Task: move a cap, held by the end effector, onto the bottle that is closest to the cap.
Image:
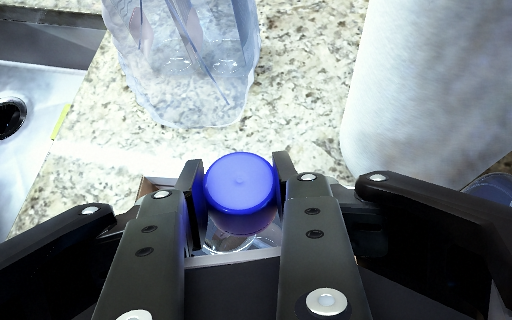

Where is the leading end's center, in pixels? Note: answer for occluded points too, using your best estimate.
(243, 206)
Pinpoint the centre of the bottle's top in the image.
(216, 214)
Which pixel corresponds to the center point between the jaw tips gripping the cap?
(240, 177)
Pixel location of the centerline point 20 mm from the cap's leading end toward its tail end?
(240, 182)
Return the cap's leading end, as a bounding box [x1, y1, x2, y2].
[209, 177, 277, 238]
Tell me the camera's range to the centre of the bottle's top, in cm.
15.8 cm
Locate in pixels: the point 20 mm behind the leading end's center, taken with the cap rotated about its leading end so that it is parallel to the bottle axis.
(235, 191)
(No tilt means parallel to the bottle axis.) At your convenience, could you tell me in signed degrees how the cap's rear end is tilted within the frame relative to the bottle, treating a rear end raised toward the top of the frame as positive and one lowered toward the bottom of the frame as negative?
+11°
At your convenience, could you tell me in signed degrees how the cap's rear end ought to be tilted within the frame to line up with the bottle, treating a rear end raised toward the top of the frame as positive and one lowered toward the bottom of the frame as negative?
-11°
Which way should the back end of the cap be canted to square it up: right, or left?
It should be canted left.
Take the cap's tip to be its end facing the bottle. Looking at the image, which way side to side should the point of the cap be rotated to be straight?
Right
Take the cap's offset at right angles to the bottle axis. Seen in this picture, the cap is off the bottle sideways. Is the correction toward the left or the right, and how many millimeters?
Toward the left, 13 mm
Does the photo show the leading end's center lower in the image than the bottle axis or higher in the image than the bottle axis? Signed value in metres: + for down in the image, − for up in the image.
-0.002
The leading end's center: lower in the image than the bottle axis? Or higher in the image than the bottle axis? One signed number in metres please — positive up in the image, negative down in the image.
0.002
